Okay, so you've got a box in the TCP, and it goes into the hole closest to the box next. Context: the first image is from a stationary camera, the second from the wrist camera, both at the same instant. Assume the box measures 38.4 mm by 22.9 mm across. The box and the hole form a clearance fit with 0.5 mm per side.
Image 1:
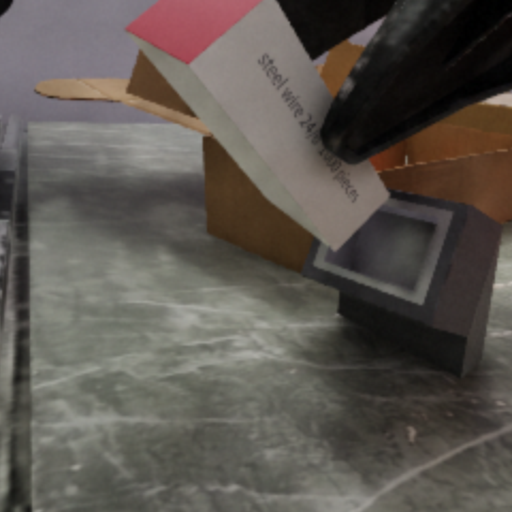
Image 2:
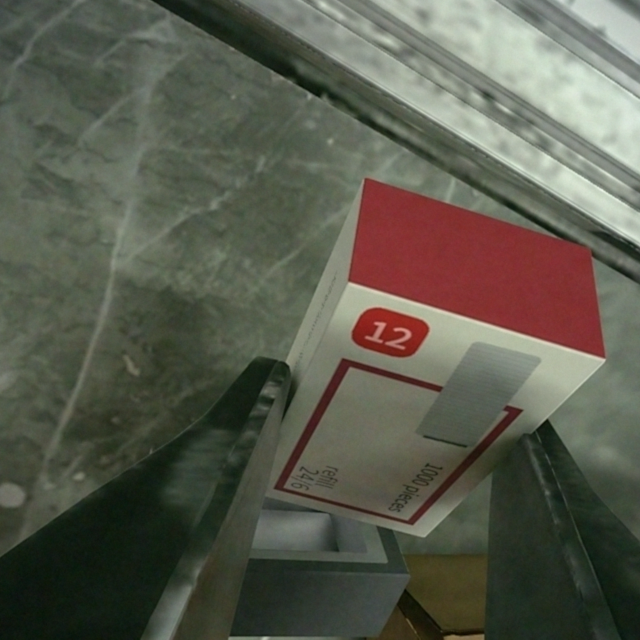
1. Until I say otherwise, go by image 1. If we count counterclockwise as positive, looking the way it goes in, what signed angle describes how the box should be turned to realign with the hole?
14°
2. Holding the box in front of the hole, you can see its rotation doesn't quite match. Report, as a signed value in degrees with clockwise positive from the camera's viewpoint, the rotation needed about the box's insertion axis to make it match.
-14 degrees
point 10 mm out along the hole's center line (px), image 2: [289, 477]
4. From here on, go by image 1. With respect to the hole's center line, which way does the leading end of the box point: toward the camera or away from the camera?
away
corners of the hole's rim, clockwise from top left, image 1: [346, 196], [439, 217], [413, 293], [323, 261]
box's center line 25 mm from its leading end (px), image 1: [285, 142]
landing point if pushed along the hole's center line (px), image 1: [365, 217]
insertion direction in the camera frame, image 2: [-0.29, 0.83, 0.48]
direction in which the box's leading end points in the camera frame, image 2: [-0.27, 0.60, 0.76]
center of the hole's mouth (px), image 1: [377, 240]
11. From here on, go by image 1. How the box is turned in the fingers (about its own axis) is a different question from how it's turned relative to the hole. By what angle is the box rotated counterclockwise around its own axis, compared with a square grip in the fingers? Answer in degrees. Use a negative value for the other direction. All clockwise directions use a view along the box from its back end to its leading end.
1
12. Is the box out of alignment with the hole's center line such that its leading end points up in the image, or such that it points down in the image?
down
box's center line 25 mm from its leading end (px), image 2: [382, 409]
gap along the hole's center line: 21 mm
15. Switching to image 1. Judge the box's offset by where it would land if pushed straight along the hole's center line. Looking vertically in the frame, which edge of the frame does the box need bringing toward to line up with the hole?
The bottom edge
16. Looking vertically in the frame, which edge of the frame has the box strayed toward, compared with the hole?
The top edge
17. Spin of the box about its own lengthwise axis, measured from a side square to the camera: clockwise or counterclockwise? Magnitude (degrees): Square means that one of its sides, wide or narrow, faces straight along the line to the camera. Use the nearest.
14° counterclockwise
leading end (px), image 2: [344, 467]
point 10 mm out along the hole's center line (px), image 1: [358, 232]
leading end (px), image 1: [325, 197]
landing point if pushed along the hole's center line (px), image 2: [316, 532]
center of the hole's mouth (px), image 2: [278, 508]
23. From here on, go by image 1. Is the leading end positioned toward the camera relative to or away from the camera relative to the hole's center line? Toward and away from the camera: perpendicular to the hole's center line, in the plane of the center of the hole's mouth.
away
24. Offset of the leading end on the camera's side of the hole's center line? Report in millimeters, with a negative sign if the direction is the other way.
-9
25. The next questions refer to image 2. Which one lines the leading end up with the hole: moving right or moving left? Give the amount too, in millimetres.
10 mm left
